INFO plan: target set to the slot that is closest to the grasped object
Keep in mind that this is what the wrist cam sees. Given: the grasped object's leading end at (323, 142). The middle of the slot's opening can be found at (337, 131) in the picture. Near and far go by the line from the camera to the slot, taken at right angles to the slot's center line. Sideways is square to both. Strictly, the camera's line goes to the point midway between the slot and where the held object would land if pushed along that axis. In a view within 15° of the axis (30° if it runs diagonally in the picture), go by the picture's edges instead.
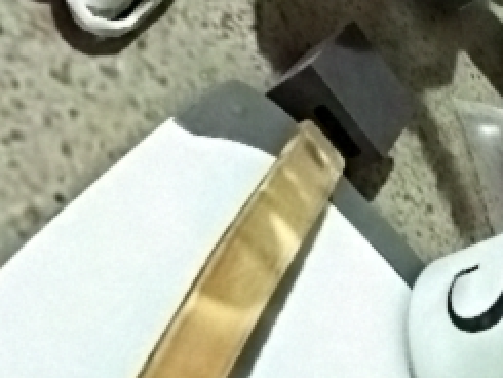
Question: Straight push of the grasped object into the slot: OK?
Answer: Not yet. Swing the grasped object's tail end 3.3° left and 14.6° farther from the camera, pivoting on its leading end. Twist it 2.1° clockwise, as seen from its tail end. Move the grasped object 1.7 mm right and 1.4 mm farther from the camera. Then push it straight in.
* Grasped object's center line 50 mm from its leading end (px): (290, 197)
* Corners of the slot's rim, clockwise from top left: (311, 110), (323, 102), (362, 152), (350, 159)
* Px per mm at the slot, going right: 2.4
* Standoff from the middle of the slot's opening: 12.8 mm
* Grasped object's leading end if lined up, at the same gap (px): (324, 147)
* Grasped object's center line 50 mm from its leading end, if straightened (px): (266, 215)
